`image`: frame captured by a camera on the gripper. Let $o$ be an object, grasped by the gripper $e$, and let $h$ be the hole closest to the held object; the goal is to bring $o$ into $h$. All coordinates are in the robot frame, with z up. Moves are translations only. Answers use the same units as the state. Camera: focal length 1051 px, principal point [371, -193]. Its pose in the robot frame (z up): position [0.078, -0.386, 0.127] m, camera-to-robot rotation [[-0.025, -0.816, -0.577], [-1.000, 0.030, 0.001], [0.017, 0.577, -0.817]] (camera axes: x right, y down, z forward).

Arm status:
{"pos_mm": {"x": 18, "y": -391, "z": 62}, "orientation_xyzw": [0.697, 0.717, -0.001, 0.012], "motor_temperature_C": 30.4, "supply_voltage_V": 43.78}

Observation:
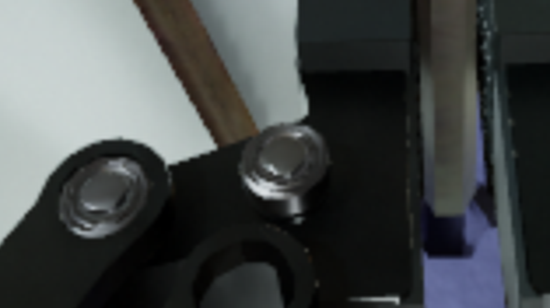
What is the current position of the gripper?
{"x": 18, "y": -391, "z": 62}
